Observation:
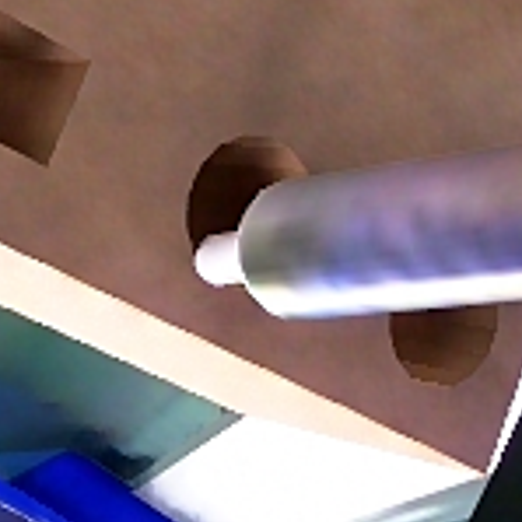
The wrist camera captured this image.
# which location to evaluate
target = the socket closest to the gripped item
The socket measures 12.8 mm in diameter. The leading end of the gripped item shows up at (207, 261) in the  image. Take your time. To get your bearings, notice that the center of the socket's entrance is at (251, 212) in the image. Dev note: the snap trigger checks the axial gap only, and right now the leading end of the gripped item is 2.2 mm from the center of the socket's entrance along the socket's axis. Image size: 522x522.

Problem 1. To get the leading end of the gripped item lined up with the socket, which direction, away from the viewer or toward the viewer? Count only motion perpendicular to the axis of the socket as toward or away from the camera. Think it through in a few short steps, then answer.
Leading end at (207, 261), socket at (251, 212)
Gap along the axis ≈ 2.2 mm
Pushed straight in, it lands at (192, 258)
Its miss has a component of 52.3 px toward the viewer
Scale that way ≈ 10.12 px/mm
Offset = 52.3 / 10.12 = 5.2 mm
Answer: away
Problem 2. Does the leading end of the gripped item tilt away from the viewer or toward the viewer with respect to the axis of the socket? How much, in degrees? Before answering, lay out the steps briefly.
If it were straight, the gripped item would be seen about 34° from end-on
It's seen about 39° from end-on
Its rear end leans 39 - 34 = 5° away from the viewer, so its leading end points toward the viewer
Answer: 5° toward
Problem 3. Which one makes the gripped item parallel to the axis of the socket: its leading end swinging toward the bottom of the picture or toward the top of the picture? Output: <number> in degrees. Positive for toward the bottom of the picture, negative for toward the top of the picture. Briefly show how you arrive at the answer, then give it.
Leading end at (207, 261)
30 mm back along its center line: (481, 226)
If it were straight, that would be at (452, 299)
The difference has a component of 76.9 px toward the top of the picture
At about 14.57 px/mm, that's 76.9 / 14.57 = 5.3 mm
Its rear end leans asin(5.3 / 30) = 10° that way, so its leading end points toward the bottom of the picture
Answer: -10
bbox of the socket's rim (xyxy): [186, 134, 314, 289]
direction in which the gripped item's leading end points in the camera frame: [-0.69, 0.11, 0.71]
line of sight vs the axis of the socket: 35°
